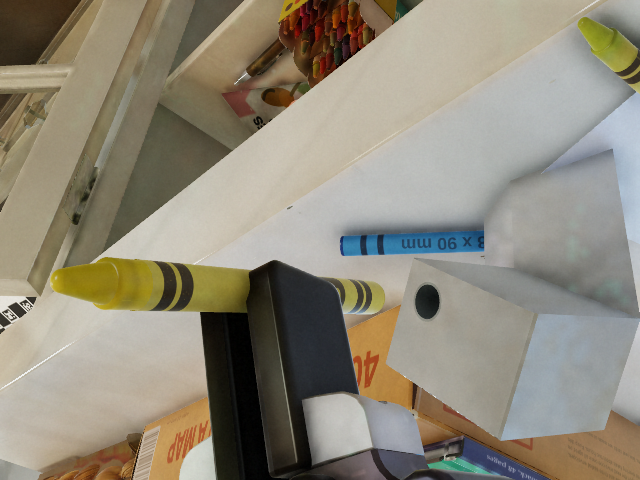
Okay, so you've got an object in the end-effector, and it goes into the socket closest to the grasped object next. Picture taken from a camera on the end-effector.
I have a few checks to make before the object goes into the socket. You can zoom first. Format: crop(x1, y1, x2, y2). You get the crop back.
crop(270, 230, 460, 420)
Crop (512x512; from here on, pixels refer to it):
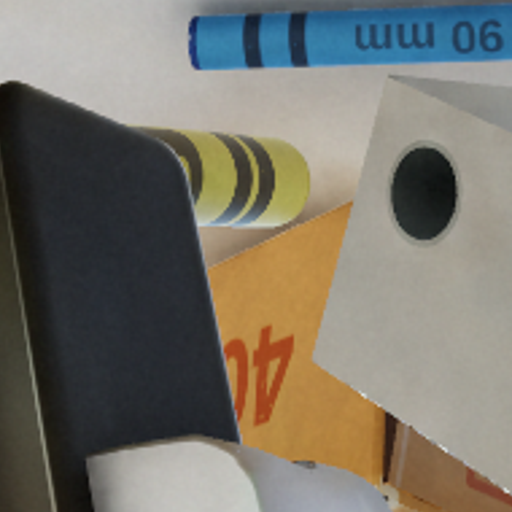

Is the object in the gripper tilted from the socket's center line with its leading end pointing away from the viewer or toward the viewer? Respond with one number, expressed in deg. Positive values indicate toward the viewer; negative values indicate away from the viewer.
-21

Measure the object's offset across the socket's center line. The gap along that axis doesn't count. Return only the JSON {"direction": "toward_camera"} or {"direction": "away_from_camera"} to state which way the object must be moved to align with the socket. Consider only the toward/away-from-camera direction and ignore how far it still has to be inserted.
{"direction": "away_from_camera"}

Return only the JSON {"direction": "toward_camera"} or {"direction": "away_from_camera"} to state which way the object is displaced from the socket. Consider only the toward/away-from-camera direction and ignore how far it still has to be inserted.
{"direction": "toward_camera"}

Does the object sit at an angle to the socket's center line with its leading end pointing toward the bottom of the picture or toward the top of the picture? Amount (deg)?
0 deg

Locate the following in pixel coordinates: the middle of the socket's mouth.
(423, 193)

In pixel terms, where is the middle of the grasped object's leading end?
(274, 182)

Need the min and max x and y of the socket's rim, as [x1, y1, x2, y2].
[391, 147, 457, 240]

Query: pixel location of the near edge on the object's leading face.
(313, 184)

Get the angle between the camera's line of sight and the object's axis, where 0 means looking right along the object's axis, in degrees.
29

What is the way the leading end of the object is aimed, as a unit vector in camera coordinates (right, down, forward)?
[0.55, 0.09, 0.83]

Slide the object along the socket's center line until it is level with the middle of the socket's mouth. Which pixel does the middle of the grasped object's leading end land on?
(450, 192)
